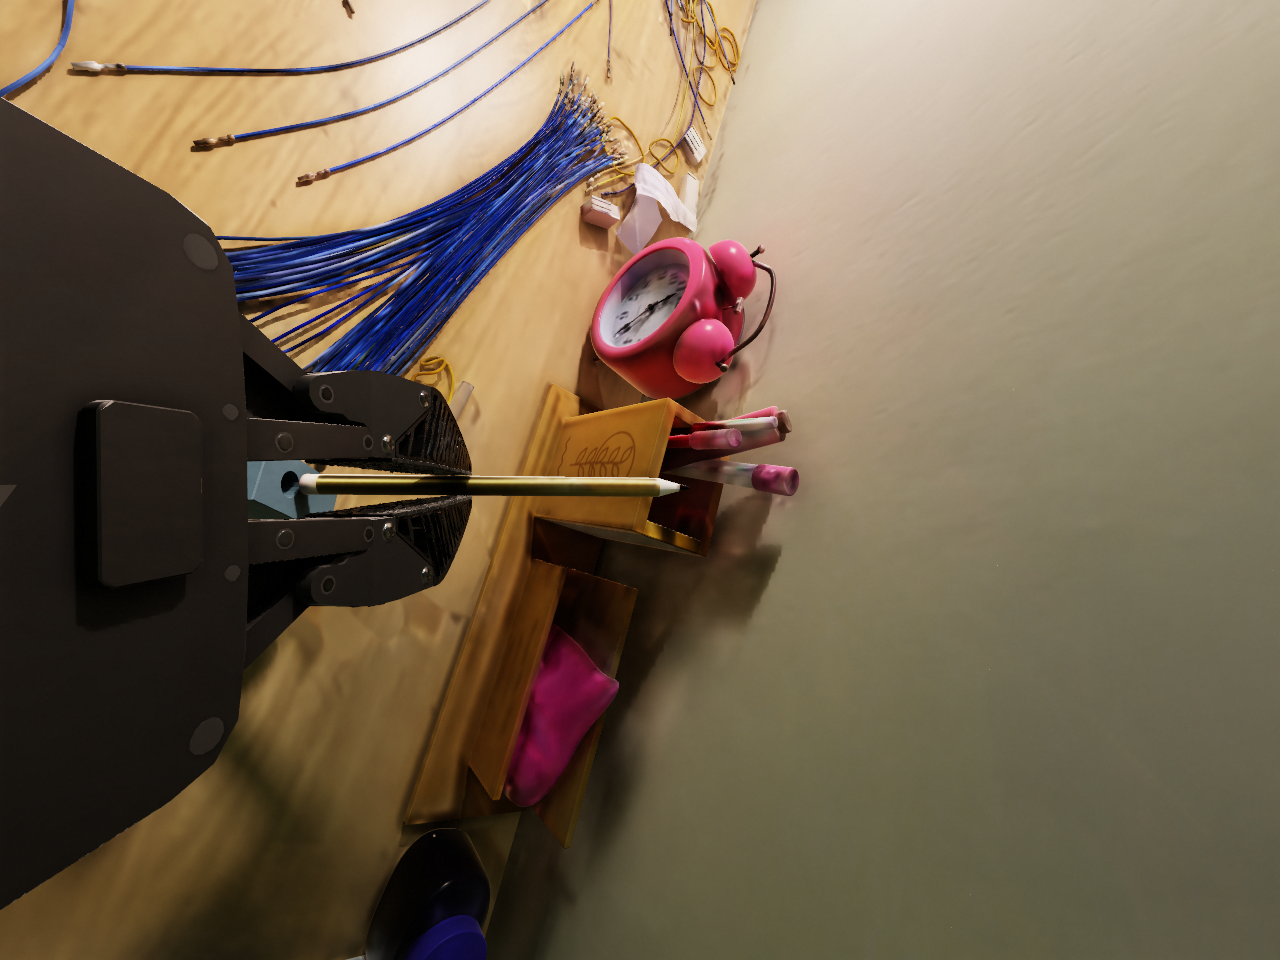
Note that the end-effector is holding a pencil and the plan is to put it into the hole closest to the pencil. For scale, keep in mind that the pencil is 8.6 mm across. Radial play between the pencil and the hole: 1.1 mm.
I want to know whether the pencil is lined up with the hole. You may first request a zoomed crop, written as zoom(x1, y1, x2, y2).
zoom(250, 420, 380, 550)
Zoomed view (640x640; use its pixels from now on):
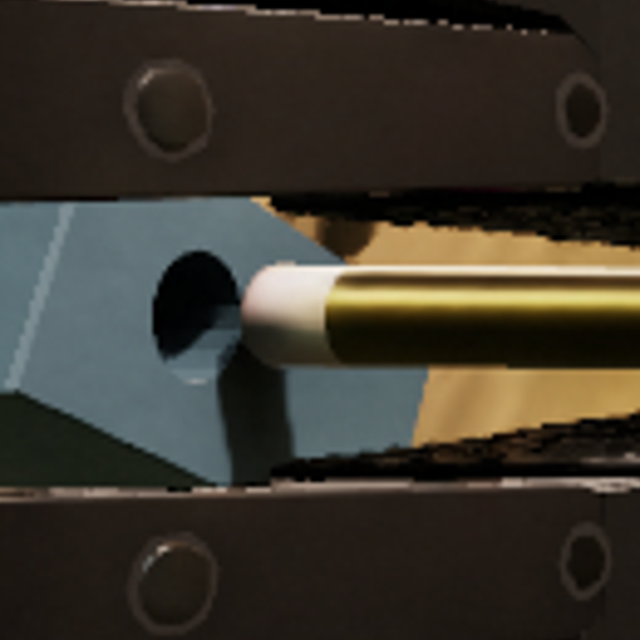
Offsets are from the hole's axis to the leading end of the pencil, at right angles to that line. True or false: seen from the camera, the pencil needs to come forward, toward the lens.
True
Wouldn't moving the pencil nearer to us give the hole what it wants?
Yes
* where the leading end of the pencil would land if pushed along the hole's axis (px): (240, 315)
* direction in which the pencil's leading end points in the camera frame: [-0.99, -0.01, -0.12]
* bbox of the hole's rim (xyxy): [152, 251, 242, 382]
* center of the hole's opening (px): (198, 316)
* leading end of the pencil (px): (265, 315)
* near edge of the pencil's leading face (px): (232, 315)
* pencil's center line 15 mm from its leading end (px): (455, 317)
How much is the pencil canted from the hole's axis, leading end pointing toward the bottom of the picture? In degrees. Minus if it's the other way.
0
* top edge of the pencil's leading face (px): (266, 264)
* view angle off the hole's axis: 58 degrees
